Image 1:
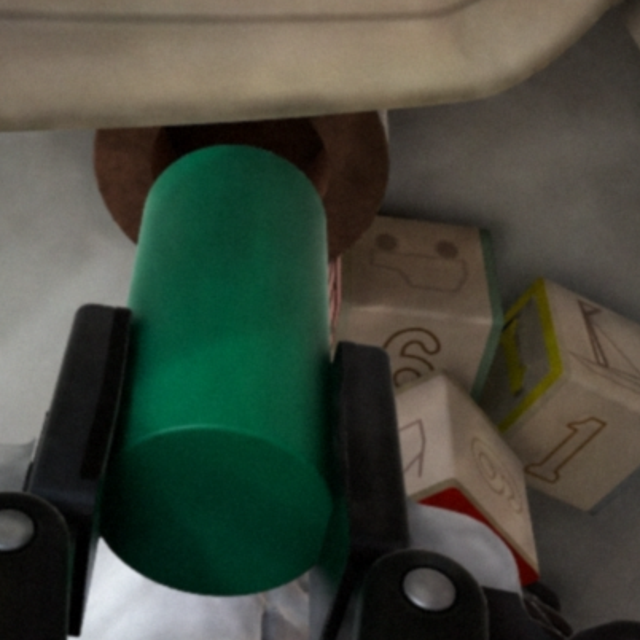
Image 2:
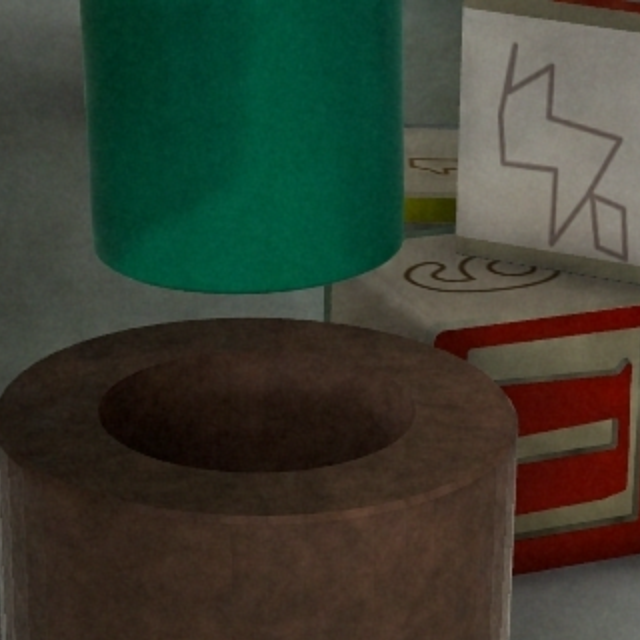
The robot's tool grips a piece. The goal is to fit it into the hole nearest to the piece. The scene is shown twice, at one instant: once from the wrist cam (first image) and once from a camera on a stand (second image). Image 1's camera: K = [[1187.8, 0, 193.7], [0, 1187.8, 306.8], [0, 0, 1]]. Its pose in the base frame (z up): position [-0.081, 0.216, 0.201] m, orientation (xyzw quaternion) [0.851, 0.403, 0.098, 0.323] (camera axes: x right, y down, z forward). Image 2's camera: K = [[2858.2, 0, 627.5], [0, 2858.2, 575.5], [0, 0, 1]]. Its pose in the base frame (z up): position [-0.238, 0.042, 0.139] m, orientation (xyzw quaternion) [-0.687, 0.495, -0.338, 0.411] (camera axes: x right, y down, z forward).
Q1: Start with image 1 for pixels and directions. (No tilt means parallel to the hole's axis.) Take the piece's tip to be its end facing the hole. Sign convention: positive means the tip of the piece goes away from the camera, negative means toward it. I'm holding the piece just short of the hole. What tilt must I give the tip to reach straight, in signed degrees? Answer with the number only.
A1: -2
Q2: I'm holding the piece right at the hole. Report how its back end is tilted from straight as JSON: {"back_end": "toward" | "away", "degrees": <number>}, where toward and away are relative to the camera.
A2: {"back_end": "toward", "degrees": 2}
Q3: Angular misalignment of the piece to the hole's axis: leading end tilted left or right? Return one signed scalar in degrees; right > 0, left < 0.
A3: -1
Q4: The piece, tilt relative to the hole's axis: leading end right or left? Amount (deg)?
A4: 1 degree left
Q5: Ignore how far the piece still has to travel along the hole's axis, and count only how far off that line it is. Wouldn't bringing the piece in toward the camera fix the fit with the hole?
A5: No
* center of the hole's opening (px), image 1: [239, 170]
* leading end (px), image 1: [234, 224]
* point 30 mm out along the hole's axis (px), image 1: [226, 281]
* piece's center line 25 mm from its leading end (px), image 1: [226, 324]
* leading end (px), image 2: [249, 243]
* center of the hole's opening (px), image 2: [258, 408]
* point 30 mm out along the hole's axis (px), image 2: [258, 100]
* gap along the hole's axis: 16.5 mm
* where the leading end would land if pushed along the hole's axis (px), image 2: [249, 409]
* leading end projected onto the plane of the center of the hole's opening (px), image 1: [241, 167]
